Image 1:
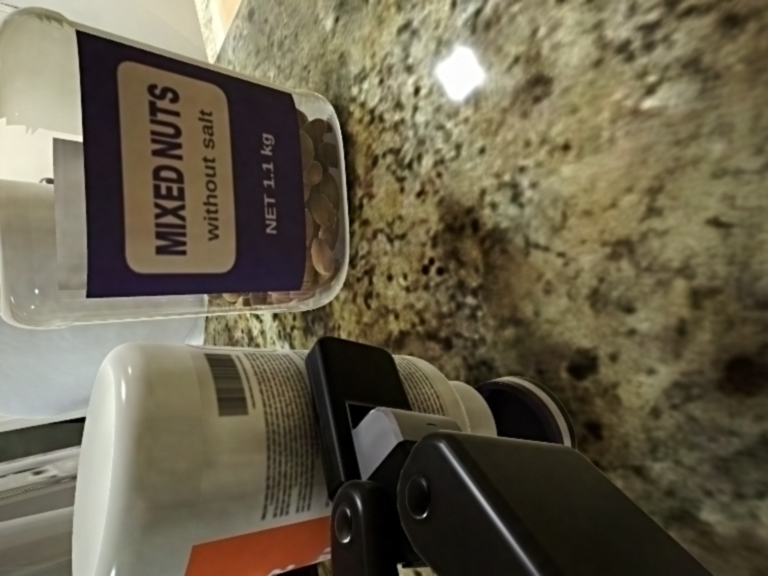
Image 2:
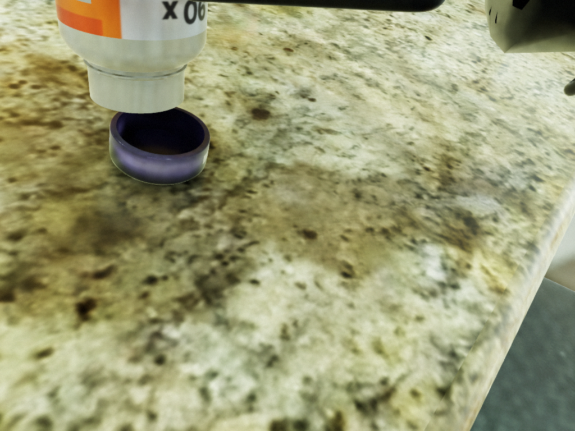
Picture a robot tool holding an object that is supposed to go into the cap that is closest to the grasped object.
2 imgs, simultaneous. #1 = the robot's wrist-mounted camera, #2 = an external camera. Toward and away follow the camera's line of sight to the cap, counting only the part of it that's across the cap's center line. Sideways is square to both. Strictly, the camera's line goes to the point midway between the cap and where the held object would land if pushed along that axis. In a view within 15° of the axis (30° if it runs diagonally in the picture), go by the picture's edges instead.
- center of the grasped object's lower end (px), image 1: [454, 433]
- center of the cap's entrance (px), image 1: [502, 440]
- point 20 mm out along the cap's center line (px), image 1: [465, 456]
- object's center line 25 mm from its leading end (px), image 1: [398, 439]
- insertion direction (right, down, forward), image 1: [0.75, -0.03, 0.66]
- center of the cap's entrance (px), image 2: [161, 128]
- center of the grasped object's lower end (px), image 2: [138, 94]
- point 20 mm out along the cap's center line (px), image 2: [166, 85]
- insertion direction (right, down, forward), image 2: [-0.25, 0.72, 0.64]
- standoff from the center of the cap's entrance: 13.9 mm
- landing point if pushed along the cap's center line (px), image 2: [136, 125]
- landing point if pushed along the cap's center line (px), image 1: [479, 423]
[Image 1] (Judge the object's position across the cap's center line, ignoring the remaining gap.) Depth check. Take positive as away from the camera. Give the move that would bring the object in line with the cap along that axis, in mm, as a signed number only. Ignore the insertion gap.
-6.1
